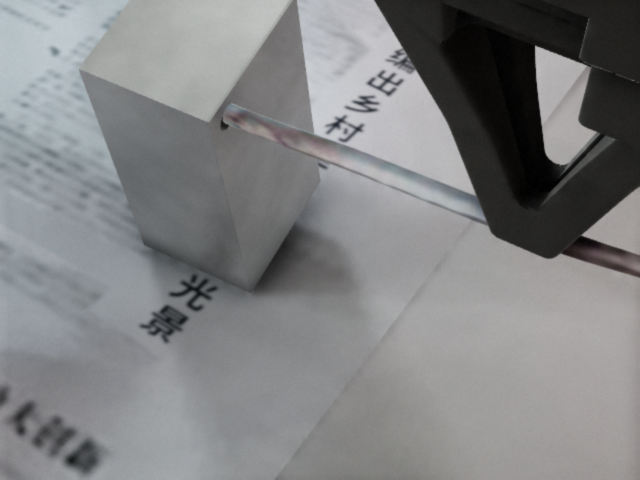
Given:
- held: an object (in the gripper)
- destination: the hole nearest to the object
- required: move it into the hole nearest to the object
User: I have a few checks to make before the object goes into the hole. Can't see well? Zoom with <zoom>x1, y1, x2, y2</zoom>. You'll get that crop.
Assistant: <zoom>200, 40, 340, 180</zoom>
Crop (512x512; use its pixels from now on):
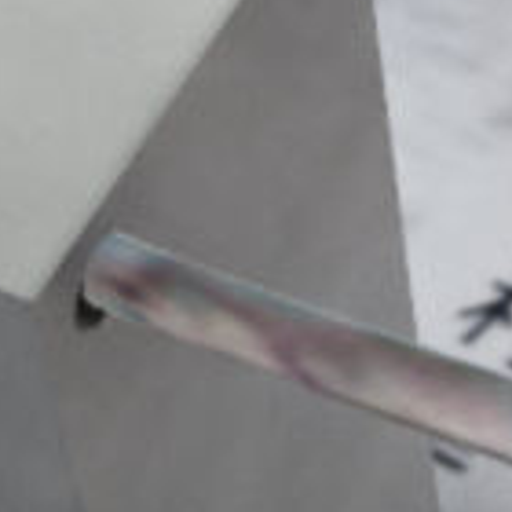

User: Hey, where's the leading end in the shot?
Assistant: (102, 268)

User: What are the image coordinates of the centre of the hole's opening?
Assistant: (99, 289)

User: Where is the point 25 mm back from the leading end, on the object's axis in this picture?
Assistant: (454, 397)

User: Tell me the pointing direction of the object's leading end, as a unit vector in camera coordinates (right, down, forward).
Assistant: [-0.87, -0.34, 0.34]

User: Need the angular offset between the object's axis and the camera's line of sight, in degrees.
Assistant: 64°

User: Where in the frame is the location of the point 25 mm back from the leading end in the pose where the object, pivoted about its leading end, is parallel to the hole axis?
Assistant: (455, 412)

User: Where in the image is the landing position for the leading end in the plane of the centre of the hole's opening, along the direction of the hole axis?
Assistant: (84, 261)

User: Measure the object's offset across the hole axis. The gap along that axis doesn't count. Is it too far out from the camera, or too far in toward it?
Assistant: Too far in toward the camera, 3.9 mm.

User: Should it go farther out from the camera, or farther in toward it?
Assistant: Farther out from the camera, 3.9 mm.

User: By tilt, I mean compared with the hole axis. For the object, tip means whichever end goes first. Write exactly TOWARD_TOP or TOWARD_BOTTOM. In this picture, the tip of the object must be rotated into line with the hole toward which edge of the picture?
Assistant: TOWARD_TOP

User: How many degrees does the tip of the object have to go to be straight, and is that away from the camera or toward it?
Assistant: 3°, toward the camera

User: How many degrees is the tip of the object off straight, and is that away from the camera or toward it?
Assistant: 3°, away from the camera
